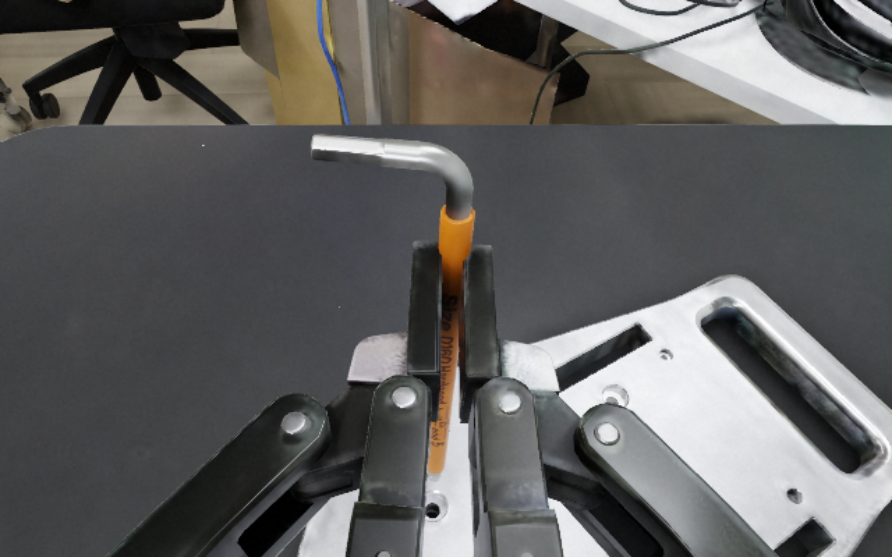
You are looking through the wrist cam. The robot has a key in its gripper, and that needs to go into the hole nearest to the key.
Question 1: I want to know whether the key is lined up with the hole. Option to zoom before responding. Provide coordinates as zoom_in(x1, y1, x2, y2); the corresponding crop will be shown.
zoom_in(370, 417, 510, 557)
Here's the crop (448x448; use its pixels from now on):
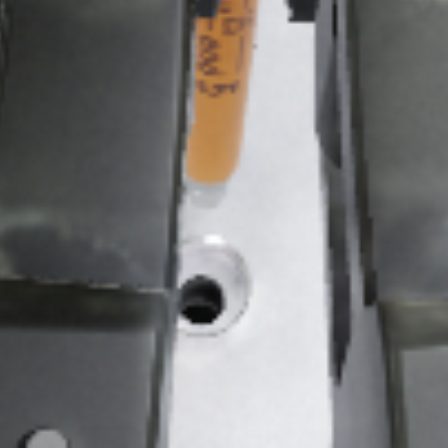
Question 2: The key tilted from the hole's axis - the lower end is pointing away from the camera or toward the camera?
Toward
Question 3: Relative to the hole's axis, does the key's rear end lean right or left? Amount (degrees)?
0°
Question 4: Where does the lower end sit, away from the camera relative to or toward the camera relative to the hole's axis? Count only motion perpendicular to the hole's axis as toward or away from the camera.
Away
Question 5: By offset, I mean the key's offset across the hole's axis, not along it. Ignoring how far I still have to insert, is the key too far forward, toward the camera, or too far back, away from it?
It's too far back.
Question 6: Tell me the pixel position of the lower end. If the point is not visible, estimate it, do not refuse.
(205, 194)
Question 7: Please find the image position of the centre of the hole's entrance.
(202, 285)
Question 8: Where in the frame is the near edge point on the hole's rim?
(198, 333)
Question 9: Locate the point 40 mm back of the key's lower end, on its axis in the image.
(218, 39)
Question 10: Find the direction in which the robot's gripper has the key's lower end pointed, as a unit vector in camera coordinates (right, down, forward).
[-0.05, 0.66, 0.75]
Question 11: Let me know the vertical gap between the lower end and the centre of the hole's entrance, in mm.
21.0 mm
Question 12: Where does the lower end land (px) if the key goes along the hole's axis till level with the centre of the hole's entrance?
(201, 247)
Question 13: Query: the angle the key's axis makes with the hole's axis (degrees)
5°
